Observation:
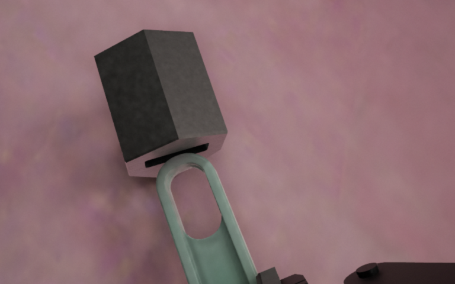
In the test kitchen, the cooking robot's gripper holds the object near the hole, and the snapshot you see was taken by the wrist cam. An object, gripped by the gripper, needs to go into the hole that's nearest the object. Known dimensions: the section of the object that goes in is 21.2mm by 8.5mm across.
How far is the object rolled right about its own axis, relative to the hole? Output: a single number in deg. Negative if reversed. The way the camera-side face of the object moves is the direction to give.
-13

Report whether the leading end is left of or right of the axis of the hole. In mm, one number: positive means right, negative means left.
0.2

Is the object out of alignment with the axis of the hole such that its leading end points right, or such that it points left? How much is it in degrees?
left, 3°

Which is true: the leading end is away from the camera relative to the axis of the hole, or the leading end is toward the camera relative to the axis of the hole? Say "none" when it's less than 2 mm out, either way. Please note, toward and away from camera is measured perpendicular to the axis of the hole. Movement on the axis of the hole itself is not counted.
none

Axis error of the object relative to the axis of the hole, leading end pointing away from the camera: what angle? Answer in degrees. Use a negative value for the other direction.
3

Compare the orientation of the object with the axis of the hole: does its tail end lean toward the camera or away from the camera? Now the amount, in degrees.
toward, 3°

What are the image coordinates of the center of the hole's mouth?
(177, 155)

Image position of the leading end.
(178, 157)

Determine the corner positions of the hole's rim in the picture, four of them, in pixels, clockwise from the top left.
(144, 161), (209, 142), (207, 150), (145, 168)

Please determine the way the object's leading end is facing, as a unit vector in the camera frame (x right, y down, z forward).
[-0.36, -0.89, 0.28]

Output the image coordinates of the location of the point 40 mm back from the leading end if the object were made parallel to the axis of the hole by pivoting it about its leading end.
(214, 271)

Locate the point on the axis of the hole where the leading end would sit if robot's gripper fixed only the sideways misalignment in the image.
(177, 157)

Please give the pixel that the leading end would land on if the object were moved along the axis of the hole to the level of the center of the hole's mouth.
(177, 155)
